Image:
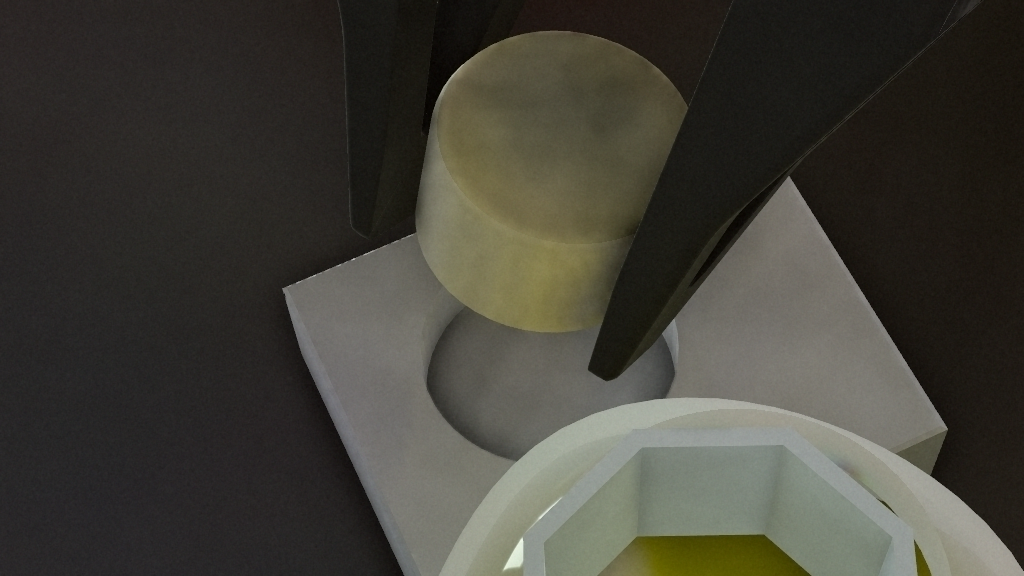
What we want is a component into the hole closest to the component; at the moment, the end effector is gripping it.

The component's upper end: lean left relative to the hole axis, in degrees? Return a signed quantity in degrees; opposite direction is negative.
-9.7
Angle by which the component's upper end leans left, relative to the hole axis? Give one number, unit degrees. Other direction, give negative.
-9.7
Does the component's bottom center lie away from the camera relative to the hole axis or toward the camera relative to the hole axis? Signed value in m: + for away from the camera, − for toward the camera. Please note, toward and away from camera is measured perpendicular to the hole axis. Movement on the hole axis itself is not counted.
0.000
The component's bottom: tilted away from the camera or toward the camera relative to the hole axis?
toward
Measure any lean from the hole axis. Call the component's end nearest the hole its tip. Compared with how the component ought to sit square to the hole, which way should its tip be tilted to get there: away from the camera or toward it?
Away from the camera
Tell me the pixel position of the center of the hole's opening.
(549,346)
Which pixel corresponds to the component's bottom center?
(543,222)
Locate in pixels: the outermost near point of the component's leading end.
(549,334)
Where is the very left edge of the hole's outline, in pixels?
(419,352)
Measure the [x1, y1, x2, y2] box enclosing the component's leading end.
[415, 118, 668, 332]
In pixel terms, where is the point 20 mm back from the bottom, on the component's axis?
(566,135)
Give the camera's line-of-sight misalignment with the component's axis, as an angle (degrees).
33.9 degrees
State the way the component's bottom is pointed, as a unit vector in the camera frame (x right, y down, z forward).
[-0.13, 0.51, 0.85]
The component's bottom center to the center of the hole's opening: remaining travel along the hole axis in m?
0.036 m
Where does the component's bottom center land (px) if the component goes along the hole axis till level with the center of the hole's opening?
(549,344)
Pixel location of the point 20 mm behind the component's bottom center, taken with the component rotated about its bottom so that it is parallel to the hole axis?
(539,141)
